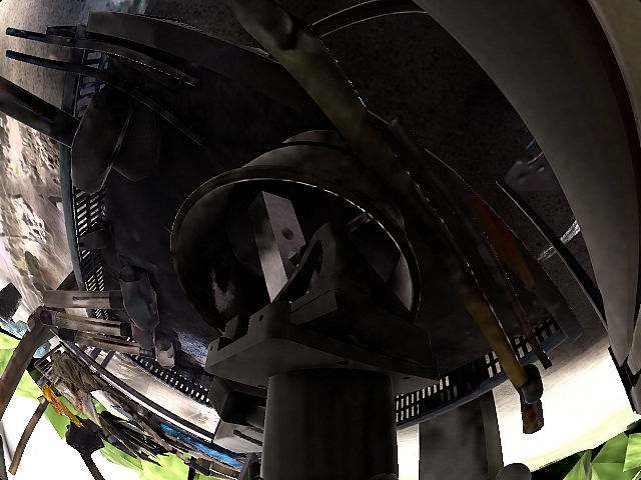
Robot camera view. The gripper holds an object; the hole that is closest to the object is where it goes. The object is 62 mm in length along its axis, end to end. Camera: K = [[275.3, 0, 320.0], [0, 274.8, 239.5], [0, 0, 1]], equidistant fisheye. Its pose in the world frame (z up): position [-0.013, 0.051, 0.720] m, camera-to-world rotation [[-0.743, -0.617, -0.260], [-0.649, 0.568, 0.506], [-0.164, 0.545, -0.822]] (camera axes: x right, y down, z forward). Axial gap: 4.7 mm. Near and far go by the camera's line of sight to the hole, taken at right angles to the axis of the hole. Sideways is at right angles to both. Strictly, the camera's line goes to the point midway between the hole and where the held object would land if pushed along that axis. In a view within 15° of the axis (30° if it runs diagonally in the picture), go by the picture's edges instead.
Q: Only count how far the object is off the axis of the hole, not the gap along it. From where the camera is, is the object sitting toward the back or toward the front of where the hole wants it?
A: back
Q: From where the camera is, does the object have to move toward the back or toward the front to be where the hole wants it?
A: front
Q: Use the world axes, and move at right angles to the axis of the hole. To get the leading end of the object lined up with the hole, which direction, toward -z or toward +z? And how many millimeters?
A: 5.5 mm +z
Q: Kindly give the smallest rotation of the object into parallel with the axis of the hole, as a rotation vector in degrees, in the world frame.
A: [14, 0, 3]
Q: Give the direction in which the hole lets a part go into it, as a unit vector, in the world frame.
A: [0.00, 1.00, 0.00]
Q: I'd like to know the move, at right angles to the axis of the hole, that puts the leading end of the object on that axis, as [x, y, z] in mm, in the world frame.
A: [3.6, 0.0, 5.5]
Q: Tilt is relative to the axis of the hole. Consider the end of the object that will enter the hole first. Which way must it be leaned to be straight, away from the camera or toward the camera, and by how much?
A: Toward the camera, 12.2°
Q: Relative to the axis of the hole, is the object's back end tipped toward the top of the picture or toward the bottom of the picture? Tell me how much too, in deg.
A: 6.6° down
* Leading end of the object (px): (305, 254)
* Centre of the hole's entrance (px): (295, 259)
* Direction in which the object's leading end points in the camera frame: [-0.63, 0.39, 0.67]
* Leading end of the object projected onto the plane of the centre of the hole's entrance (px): (301, 257)
